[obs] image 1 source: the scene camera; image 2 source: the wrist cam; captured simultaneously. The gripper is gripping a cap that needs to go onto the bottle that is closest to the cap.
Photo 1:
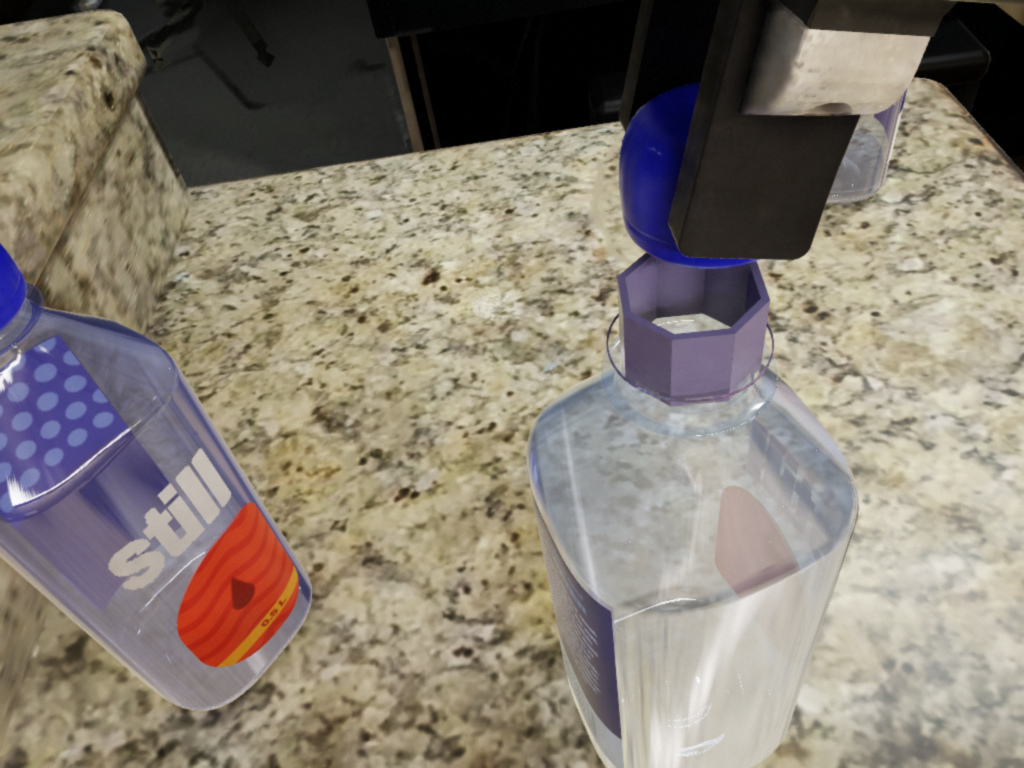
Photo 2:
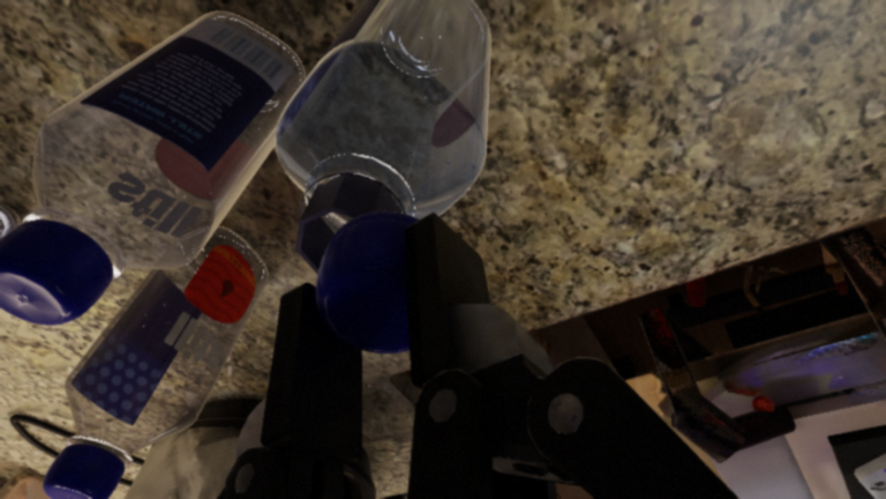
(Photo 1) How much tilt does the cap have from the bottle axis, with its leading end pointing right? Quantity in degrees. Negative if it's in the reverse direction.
1.8
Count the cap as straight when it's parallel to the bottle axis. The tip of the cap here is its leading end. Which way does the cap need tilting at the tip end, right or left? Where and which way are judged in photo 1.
Left
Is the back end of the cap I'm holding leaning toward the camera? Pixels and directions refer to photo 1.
No.
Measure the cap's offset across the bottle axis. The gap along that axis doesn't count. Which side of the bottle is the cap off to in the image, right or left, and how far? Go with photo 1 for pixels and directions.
Right, 3 mm
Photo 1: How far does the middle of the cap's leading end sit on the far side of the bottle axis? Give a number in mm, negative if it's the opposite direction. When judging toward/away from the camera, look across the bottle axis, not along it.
13
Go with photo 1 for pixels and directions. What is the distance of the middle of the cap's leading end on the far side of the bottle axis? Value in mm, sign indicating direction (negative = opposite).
13
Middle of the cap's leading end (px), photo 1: [711, 220]
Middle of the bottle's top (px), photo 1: [690, 287]
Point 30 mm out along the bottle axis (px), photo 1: [697, 133]
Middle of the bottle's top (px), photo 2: [343, 248]
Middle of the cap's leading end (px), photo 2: [390, 259]
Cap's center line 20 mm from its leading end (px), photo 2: [379, 315]
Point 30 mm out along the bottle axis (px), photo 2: [311, 335]
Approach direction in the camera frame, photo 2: [0.09, -0.64, 0.77]
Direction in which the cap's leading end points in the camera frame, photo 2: [0.04, -0.60, 0.80]
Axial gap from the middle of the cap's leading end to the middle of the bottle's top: 5 mm
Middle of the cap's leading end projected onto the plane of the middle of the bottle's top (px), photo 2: [393, 248]
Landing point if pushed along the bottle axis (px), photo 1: [710, 240]
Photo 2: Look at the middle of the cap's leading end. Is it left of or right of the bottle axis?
Right
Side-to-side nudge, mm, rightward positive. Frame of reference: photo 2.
-12 mm
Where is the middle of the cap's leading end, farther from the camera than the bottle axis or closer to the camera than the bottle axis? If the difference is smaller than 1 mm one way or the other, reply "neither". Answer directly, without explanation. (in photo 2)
Closer
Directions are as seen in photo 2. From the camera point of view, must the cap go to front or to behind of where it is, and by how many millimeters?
To behind, 5 mm
